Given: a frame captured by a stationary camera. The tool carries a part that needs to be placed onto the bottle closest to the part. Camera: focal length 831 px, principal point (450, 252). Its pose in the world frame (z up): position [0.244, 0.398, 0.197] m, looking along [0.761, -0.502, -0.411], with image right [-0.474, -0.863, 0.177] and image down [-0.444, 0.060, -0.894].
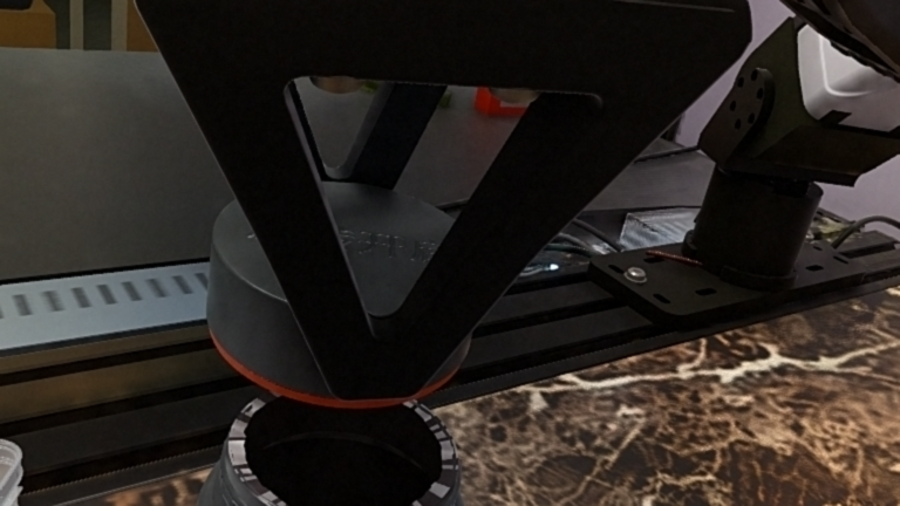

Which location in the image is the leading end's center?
(340, 324)
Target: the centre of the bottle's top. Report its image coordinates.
(346, 443)
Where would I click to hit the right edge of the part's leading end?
(464, 343)
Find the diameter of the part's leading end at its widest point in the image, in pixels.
258
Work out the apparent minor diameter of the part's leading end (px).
148
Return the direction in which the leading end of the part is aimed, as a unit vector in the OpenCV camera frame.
[-0.20, 0.85, 0.48]
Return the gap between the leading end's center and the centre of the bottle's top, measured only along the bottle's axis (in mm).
17
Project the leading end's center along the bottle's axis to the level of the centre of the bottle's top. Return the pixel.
(330, 396)
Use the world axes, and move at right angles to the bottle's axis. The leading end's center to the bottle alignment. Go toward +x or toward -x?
-x
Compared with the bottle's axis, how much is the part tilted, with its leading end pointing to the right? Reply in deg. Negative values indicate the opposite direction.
-1
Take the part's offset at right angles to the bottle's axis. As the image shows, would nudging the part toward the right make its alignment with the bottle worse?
No
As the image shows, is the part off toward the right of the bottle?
No
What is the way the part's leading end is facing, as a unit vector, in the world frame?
[0.08, -0.02, -1.00]
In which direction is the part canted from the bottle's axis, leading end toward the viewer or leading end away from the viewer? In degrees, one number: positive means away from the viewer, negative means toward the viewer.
5
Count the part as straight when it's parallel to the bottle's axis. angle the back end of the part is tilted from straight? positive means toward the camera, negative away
+5°
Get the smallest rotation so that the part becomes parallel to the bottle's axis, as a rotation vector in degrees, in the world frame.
[1, 5, 0]
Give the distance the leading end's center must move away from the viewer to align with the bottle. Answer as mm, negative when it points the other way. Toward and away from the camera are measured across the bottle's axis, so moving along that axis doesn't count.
-15
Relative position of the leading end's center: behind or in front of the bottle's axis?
behind
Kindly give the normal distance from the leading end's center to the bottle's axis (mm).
15
